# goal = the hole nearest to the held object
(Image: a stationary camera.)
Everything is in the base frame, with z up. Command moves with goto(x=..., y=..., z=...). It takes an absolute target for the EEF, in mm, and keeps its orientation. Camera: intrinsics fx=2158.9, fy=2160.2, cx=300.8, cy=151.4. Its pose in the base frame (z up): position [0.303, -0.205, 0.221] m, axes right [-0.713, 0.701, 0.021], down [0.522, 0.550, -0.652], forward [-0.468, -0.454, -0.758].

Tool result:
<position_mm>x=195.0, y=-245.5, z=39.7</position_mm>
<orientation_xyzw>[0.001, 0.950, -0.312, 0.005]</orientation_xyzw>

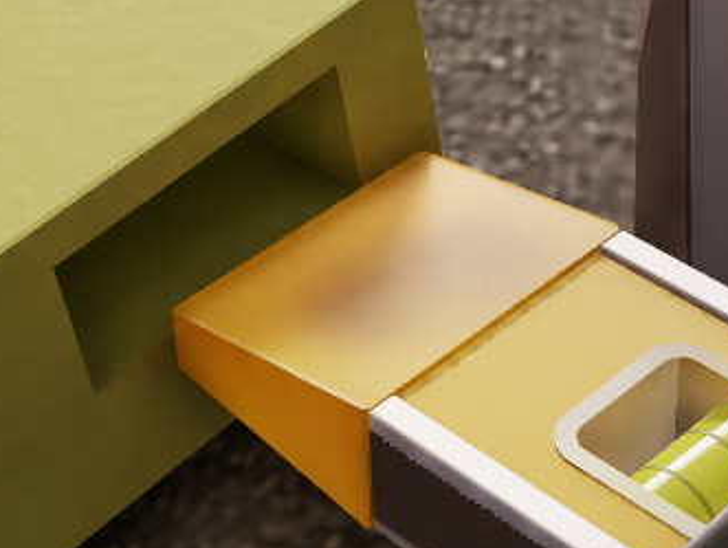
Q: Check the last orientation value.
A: [0.001, 0.950, -0.312, 0.005]
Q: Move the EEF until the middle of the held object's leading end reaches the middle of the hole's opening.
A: goto(x=204.8, y=-248.9, z=49.7)
